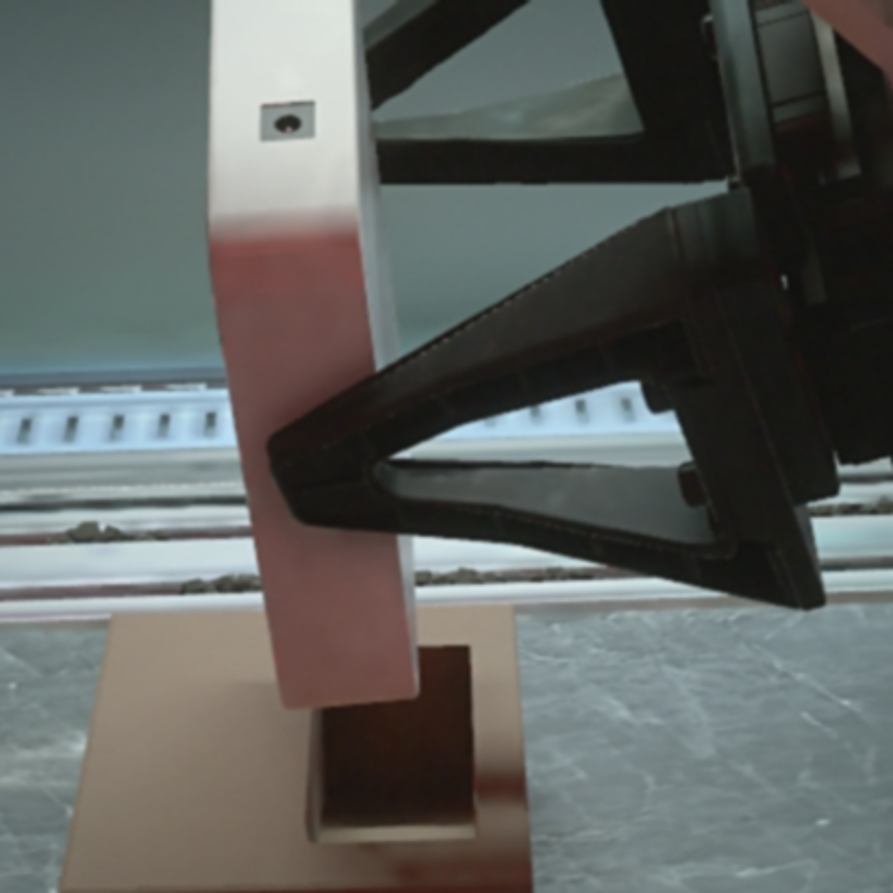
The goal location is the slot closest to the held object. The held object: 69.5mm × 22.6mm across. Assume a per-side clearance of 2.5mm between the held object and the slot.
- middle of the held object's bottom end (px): [349, 575]
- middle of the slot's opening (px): [391, 738]
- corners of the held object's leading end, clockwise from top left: [284, 456], [409, 446], [420, 704], [285, 714]
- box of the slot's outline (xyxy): [303, 644, 478, 843]
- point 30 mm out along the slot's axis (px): [386, 574]
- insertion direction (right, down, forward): [0.03, 0.92, 0.39]
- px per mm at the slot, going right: 6.0
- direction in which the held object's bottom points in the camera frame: [0.09, 0.70, 0.71]
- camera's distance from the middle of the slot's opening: 59.0 cm
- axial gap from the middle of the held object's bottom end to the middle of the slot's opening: 24.3 mm
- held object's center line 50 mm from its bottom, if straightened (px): [338, 293]
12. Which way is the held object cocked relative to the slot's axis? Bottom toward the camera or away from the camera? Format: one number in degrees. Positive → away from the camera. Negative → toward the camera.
23
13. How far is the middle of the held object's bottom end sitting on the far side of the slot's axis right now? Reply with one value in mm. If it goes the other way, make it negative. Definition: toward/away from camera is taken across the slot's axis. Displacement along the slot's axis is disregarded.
13.3
